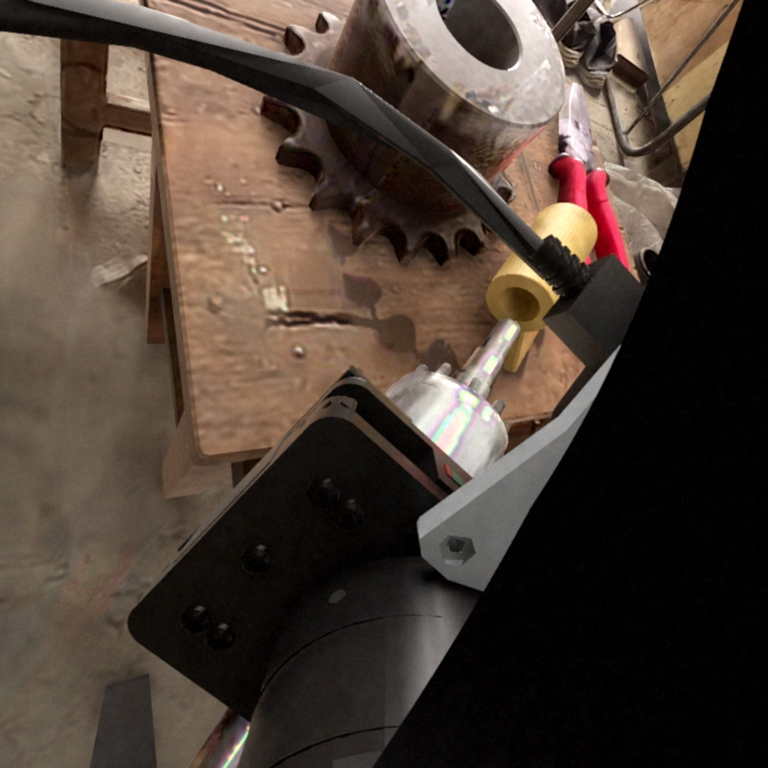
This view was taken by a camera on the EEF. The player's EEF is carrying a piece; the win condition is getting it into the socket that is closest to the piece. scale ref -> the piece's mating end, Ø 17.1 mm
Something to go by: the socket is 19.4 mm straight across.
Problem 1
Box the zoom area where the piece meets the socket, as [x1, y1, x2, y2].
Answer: [400, 250, 620, 470]
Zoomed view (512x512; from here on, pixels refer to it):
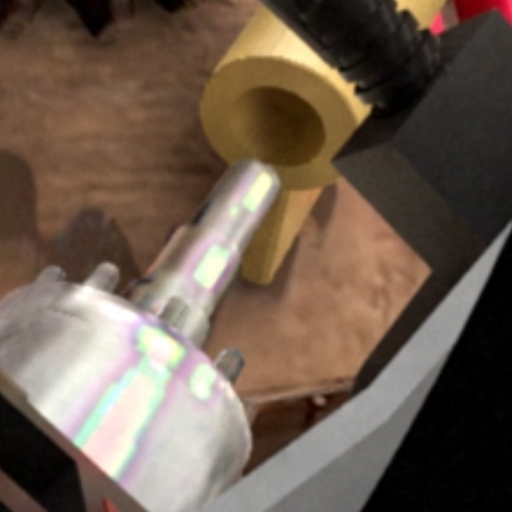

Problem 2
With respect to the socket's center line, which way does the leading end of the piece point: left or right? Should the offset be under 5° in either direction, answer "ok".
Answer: ok

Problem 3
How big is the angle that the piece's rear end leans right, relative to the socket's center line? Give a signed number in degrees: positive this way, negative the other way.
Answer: -1

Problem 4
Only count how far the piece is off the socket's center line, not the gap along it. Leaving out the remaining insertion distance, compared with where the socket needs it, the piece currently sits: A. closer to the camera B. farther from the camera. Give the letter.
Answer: B

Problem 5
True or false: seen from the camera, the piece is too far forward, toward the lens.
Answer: False

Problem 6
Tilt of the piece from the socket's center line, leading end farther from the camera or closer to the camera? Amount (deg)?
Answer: 3° closer

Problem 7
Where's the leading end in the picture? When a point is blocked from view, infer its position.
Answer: (256, 177)

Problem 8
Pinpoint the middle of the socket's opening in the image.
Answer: (276, 127)

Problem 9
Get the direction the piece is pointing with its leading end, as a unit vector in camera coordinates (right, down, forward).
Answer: [0.55, -0.71, 0.44]

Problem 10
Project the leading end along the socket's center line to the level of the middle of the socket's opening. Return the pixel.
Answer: (267, 160)

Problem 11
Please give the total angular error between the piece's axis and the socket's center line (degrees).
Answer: 4
